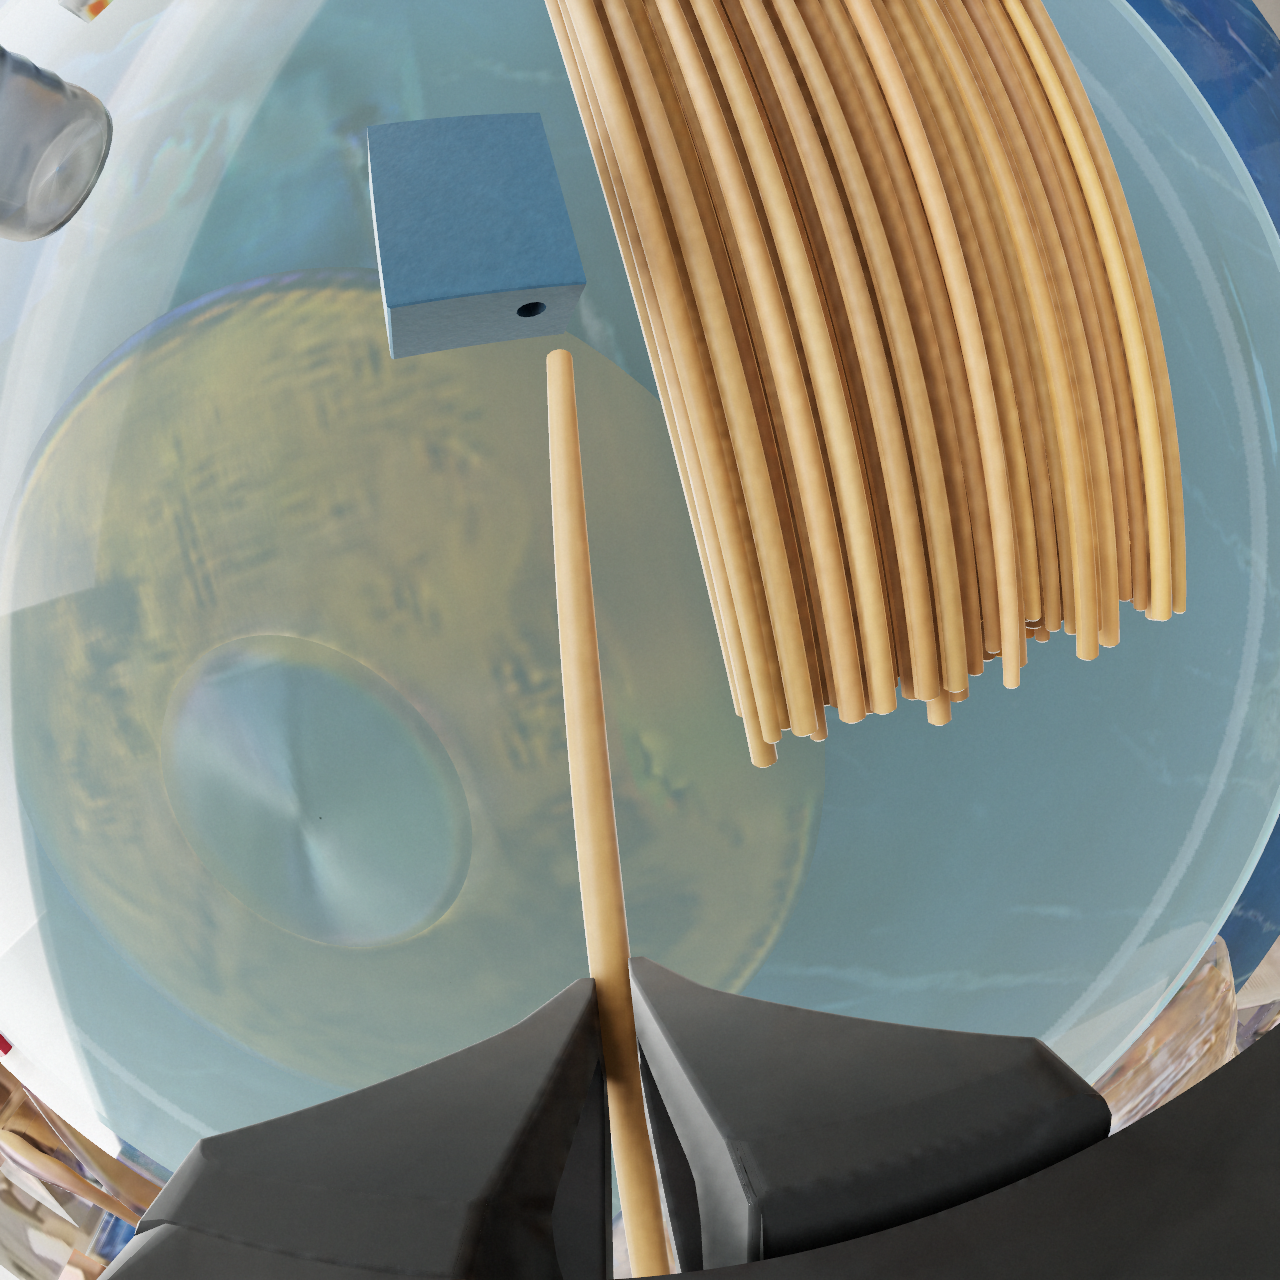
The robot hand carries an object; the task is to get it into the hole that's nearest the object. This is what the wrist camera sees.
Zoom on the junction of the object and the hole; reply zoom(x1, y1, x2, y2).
zoom(450, 240, 700, 490)
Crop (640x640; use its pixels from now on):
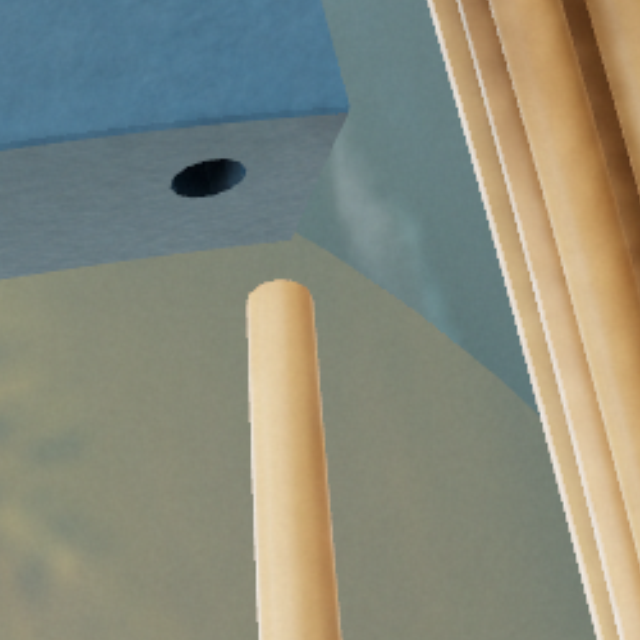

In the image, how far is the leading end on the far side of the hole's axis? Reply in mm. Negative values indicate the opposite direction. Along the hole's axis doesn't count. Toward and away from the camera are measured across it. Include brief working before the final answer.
Leading end at (279, 294), hole at (208, 178)
Gap along the axis ≈ 14.7 mm
Pushed straight in, it lands at (242, 142)
Its miss has a component of 27.3 px to the near side
Scale that way ≈ 5.57 px/mm
Offset = 27.3 / 5.57 = 4.9 mm
Final answer: -4.9

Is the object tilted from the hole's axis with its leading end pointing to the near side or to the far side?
Far side
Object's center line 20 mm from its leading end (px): (291, 497)
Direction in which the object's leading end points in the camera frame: [-0.10, -0.96, 0.26]
